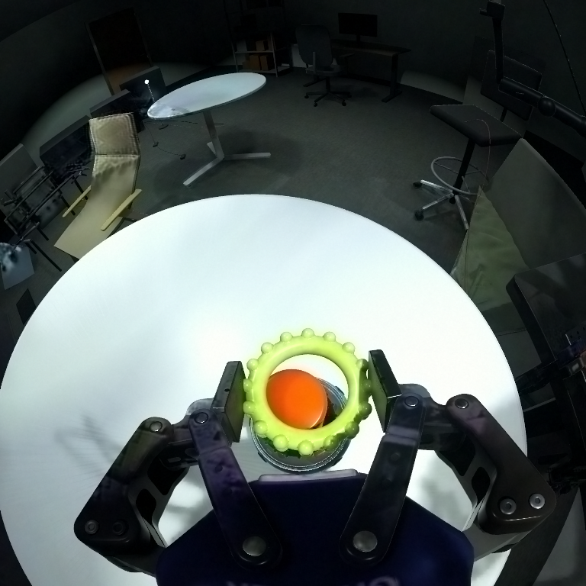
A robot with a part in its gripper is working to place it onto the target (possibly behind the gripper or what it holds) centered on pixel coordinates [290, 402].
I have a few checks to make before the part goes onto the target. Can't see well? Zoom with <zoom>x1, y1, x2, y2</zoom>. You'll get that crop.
<zoom>220, 320, 390, 490</zoom>
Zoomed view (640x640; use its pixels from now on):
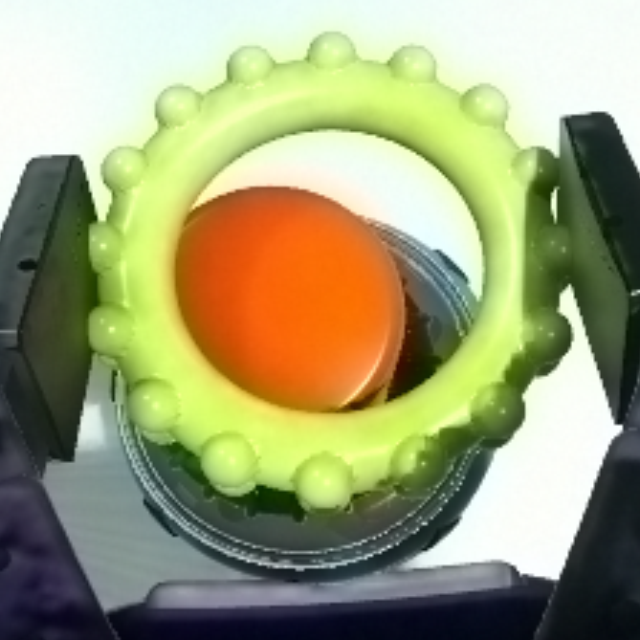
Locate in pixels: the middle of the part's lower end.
(330, 281)
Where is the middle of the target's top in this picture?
(265, 309)
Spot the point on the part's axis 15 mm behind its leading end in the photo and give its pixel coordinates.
(326, 247)
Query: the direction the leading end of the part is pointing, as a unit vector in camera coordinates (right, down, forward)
[0.08, 0.60, 0.80]
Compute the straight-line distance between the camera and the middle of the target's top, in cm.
16.2 cm
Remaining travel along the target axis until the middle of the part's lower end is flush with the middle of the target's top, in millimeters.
Unclear when looking along the axis: roughly 0 to 9 mm. A look from the side would settle it.
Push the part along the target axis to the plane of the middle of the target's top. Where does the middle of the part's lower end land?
(331, 289)
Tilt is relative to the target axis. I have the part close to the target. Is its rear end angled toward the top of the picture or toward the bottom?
Top
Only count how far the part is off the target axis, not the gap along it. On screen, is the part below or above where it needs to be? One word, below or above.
above
